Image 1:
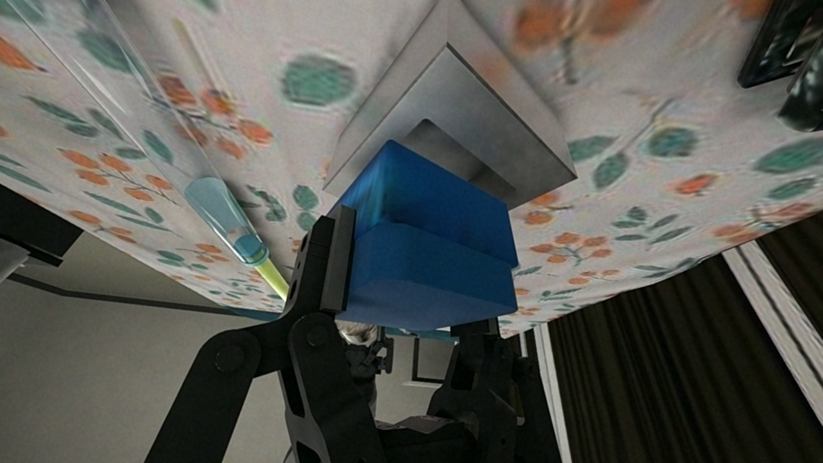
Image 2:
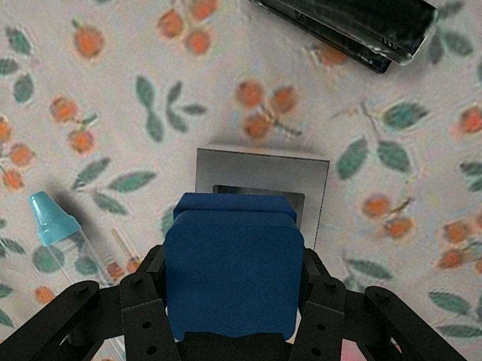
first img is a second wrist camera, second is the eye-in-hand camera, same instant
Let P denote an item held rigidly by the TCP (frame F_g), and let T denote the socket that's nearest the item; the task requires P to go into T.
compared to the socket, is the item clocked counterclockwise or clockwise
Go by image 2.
counterclockwise

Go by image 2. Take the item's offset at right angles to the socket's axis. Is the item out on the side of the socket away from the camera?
No

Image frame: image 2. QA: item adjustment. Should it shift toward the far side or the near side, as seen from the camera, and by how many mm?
Far side, 2.2 mm

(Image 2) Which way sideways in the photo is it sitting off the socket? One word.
left

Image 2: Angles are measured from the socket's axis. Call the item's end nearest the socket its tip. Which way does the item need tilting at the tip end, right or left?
Right
